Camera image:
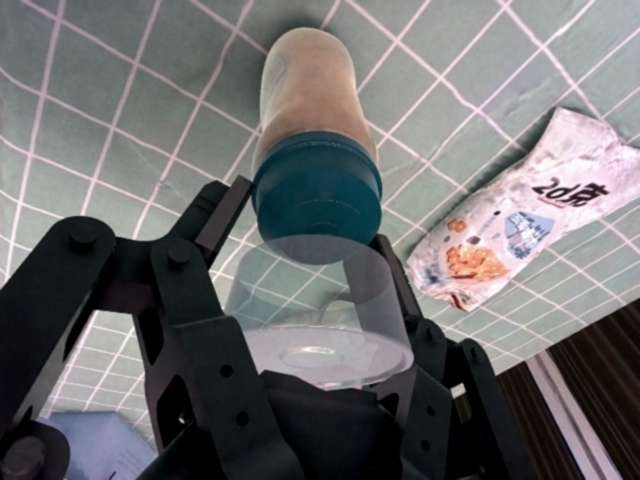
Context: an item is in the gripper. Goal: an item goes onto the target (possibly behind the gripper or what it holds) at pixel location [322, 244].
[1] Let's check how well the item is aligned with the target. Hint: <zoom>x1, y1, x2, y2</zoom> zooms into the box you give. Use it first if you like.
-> <zoom>160, 190, 400, 430</zoom>
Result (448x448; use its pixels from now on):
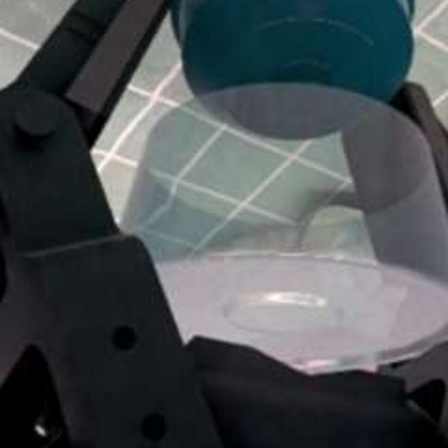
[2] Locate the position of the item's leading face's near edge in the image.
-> (275, 81)
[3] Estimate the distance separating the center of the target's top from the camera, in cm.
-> 11.6 cm
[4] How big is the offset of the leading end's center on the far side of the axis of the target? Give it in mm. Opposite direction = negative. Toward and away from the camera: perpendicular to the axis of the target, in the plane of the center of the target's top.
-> 5.4
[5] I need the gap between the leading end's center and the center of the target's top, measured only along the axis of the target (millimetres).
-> 9.7
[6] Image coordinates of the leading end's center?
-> (287, 166)
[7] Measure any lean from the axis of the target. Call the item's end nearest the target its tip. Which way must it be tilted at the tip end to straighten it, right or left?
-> left
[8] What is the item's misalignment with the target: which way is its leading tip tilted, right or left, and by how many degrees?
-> Right, 6 degrees
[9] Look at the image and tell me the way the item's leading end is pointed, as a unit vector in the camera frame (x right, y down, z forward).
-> [0.02, -0.82, 0.58]
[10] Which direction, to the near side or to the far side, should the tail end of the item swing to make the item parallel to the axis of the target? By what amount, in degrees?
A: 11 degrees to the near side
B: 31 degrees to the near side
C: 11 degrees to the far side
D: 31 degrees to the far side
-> A
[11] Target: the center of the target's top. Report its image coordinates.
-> (302, 101)
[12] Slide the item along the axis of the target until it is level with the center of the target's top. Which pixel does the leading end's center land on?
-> (284, 124)
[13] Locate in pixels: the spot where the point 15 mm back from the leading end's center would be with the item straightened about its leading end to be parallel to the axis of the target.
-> (293, 242)
